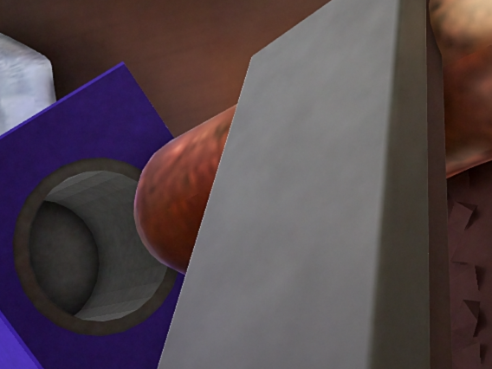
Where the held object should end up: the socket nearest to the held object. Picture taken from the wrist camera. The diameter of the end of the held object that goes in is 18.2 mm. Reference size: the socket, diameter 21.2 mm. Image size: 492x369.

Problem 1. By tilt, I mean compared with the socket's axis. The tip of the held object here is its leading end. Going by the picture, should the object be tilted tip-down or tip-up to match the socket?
tip-up
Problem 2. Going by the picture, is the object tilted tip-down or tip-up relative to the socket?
tip-down
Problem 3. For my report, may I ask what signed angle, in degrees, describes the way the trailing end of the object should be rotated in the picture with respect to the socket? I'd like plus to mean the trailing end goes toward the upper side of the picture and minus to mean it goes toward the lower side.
-6°
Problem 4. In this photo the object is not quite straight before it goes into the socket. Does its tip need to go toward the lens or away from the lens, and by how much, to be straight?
Away from the lens, 11°
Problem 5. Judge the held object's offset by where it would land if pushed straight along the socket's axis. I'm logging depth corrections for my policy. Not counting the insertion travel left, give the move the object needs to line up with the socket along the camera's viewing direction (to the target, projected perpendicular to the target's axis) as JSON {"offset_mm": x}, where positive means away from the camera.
{"offset_mm": -0.9}
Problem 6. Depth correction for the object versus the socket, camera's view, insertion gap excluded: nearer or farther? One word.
nearer
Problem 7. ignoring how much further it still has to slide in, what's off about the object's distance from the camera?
it's too far
